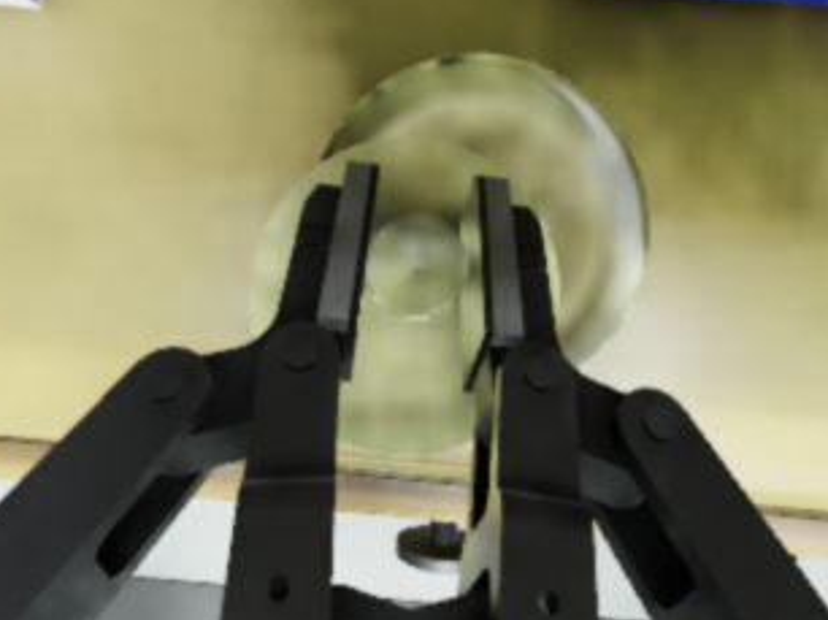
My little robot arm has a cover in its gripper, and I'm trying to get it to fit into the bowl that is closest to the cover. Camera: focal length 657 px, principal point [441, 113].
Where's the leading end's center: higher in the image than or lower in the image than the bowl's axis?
lower
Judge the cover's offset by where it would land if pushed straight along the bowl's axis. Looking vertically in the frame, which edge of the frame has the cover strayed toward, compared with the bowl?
The bottom edge
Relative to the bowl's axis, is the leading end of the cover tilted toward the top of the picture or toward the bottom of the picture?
down
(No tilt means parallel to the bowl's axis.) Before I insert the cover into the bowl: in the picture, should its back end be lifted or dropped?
Dropped
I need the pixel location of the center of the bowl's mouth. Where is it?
[478, 215]
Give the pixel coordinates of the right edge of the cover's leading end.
[559, 284]
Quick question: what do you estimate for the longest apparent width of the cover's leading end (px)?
319 px
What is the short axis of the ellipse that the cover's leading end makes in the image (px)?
308 px
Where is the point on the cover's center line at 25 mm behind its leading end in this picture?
[415, 267]
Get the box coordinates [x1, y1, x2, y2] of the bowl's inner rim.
[319, 64, 635, 384]
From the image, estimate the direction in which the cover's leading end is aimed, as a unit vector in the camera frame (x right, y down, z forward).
[-0.11, 0.37, 0.92]
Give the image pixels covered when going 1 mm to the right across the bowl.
3.8
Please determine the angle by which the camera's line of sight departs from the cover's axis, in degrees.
8°
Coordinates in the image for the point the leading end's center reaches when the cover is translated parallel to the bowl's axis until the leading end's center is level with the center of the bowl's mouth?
[408, 283]
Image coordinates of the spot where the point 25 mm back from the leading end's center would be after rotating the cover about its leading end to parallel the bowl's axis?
[408, 283]
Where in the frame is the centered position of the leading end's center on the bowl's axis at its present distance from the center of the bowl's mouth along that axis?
[481, 211]
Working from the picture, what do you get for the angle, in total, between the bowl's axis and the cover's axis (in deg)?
8°
